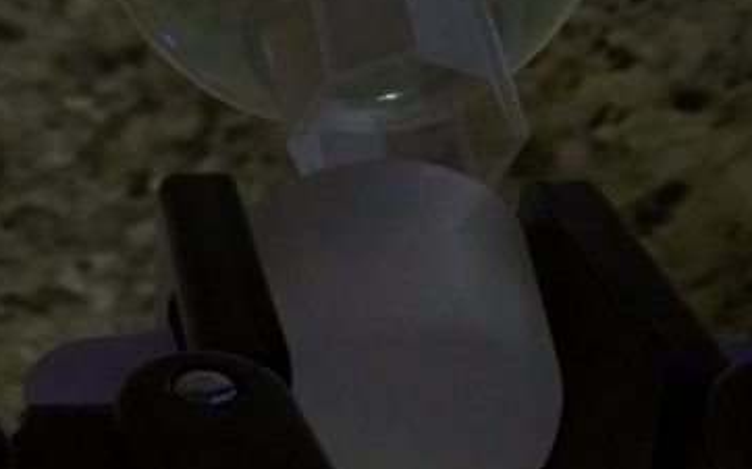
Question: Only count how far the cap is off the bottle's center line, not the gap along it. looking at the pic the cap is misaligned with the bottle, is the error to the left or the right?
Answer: to the left

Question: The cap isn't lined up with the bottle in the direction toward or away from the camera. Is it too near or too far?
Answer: Too far
